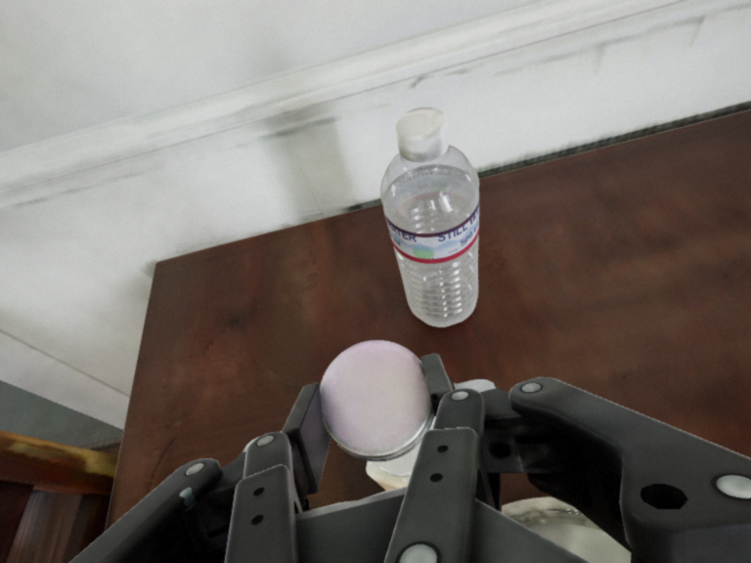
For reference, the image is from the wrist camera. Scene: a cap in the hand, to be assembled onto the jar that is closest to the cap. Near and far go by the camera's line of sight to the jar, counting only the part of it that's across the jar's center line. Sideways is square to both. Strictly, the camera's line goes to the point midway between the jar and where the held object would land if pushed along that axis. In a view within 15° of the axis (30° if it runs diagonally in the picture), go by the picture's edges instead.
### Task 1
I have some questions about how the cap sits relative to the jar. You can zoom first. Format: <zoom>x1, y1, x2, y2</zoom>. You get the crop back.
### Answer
<zoom>260, 303, 520, 563</zoom>
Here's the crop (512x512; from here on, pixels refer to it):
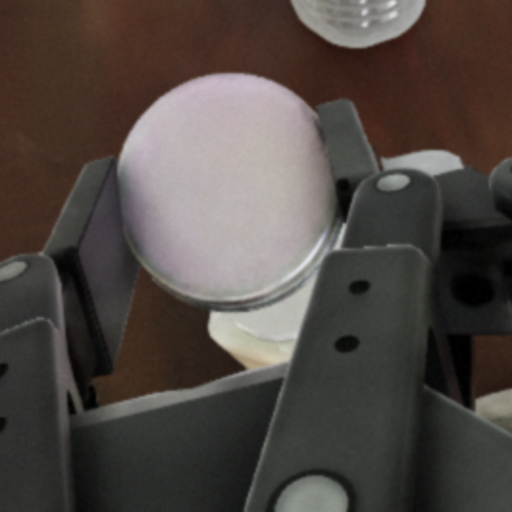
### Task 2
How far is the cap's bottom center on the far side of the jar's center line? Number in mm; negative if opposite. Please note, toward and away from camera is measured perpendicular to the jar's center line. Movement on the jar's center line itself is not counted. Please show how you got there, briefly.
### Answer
Bottom at (233, 191), jar at (274, 260)
Gap along the axis ≈ 78.3 mm
Pushed straight on, it lands at (287, 285)
Its miss has a component of 28.5 px to the near side
Scale that way ≈ 3.69 px/mm
Offset = 28.5 / 3.69 = 7.7 mm
Answer: -7.7
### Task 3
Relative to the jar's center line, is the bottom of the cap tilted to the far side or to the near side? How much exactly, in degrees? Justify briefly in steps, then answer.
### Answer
Bottom at (233, 191)
10 mm back along its center line: (224, 180)
If it were straight, that would be at (223, 174)
The difference has a component of 5.8 px to the near side
At about 5.03 px/mm, that's 5.8 / 5.03 = 1.2 mm
Its top leans asin(1.2 / 10) = 7° that way, so its bottom points to the far side
Answer: far side, 7°
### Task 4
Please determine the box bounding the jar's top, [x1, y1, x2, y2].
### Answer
[206, 192, 343, 335]
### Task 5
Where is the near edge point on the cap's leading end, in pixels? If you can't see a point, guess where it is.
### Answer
(292, 296)
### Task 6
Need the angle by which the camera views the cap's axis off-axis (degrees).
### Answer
15°
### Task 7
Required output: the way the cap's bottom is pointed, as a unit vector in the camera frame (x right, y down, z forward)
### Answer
[0.17, 0.46, 0.87]
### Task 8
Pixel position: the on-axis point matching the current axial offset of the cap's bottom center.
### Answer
(217, 159)
